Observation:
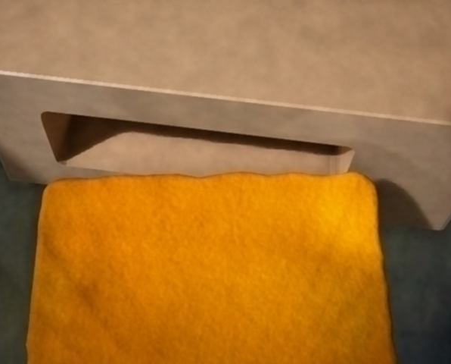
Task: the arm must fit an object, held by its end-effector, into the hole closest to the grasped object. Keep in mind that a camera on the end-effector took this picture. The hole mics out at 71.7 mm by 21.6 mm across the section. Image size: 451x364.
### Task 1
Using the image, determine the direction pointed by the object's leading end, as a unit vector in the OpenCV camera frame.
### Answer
[-0.03, -0.93, 0.36]
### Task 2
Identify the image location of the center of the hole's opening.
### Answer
[196, 156]
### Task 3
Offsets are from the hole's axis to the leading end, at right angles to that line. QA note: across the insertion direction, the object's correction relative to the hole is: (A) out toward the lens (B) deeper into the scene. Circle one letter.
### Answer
B
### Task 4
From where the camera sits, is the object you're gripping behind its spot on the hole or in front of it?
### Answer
In front
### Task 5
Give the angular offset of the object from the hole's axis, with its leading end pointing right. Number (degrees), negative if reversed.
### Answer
-9
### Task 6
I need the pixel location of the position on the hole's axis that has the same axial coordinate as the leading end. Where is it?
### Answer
[190, 193]
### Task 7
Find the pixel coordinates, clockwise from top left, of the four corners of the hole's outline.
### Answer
[37, 110], [356, 146], [337, 197], [56, 164]
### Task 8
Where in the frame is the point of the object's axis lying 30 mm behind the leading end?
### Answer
[212, 323]
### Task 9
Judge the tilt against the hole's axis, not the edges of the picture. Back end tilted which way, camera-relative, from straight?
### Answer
Away from the camera.
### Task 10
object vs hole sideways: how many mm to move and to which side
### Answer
4.2 mm, left
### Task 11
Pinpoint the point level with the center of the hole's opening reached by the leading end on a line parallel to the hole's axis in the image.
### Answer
[216, 147]
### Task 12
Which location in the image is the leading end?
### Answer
[210, 185]
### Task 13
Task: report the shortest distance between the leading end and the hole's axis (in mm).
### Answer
6.5 mm
